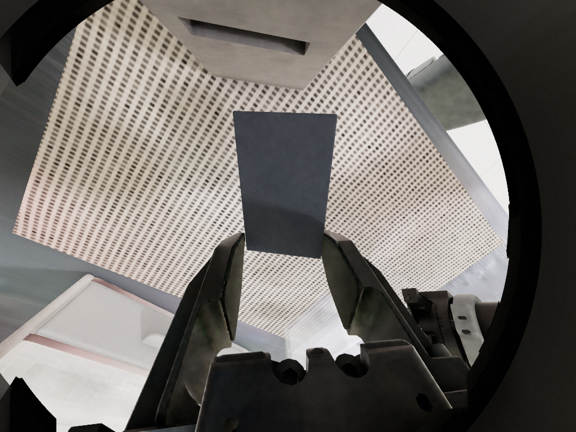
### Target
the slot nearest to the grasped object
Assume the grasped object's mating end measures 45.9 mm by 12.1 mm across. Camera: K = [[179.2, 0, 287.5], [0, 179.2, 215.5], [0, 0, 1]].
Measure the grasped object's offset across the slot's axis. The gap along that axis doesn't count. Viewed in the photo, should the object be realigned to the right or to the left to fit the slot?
Left
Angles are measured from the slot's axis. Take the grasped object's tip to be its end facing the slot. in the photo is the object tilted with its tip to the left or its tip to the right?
left
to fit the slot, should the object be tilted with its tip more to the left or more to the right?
right
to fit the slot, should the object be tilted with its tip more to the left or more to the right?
right
